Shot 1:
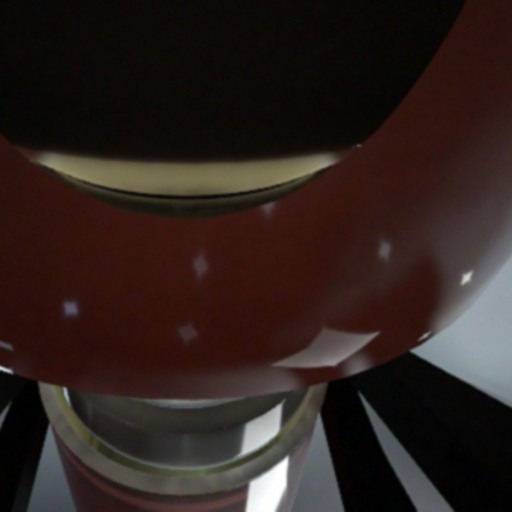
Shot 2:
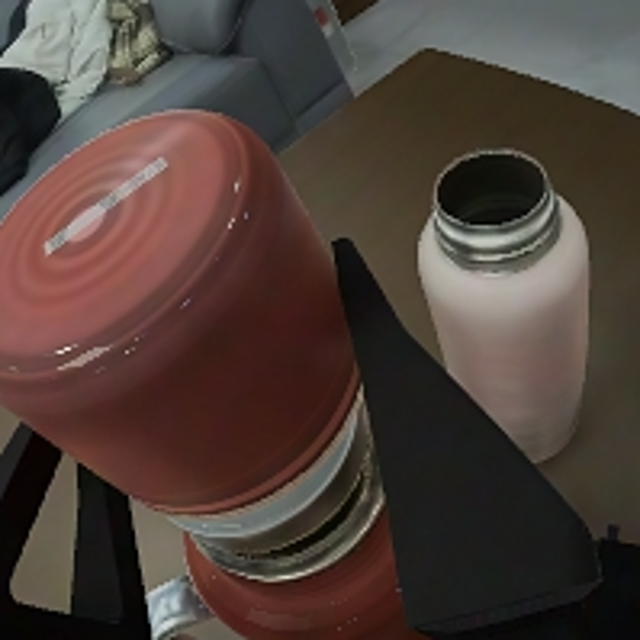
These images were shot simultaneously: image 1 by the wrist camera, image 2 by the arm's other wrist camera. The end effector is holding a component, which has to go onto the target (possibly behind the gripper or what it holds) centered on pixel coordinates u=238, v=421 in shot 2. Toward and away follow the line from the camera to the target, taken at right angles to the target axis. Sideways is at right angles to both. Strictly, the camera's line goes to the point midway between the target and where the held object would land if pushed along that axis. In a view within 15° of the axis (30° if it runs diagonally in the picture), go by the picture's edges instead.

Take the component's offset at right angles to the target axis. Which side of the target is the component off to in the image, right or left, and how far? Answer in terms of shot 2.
Right, 3.4 mm
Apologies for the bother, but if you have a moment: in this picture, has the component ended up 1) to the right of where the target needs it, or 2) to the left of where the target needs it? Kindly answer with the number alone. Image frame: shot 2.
1
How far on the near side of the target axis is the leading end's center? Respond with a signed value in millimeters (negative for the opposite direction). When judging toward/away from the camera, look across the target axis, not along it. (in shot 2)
-5.3
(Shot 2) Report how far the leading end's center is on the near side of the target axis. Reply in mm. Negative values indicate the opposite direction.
-5.3
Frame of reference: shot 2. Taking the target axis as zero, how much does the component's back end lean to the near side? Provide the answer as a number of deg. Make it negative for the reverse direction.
3
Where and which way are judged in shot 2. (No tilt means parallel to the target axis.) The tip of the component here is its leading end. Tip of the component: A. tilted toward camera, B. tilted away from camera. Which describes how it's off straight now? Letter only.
B
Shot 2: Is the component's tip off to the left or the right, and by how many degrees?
The right, 2°
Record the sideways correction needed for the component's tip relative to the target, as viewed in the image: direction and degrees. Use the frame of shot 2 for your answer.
Left, 2°
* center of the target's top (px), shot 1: [185, 329]
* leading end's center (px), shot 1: [183, 329]
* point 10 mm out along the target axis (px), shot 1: [185, 359]
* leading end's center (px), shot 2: [222, 376]
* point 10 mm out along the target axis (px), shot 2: [218, 397]
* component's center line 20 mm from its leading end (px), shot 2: [176, 323]
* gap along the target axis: 8.5 mm
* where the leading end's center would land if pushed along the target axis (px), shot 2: [239, 397]
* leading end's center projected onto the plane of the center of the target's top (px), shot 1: [184, 304]
